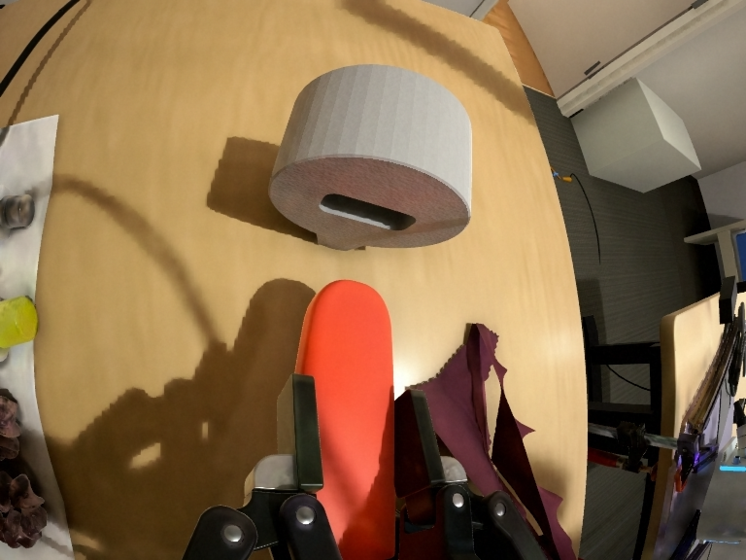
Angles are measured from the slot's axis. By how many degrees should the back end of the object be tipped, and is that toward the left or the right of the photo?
5°, toward the left.
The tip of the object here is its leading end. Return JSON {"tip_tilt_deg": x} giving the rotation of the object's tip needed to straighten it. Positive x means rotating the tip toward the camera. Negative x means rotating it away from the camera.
{"tip_tilt_deg": 13}
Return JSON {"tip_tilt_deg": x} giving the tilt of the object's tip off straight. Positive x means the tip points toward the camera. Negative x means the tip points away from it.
{"tip_tilt_deg": -13}
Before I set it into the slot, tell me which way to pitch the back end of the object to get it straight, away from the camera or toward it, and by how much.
Away from the camera by 13°
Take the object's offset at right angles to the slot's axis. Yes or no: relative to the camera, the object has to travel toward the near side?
Yes
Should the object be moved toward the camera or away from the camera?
toward the camera
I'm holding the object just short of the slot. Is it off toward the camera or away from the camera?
It's off away from the camera.
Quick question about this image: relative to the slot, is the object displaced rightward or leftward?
It's displaced leftward.
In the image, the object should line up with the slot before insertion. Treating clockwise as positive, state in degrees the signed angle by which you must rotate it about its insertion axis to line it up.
-6°
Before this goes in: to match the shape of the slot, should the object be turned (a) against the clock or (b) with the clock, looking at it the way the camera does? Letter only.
a
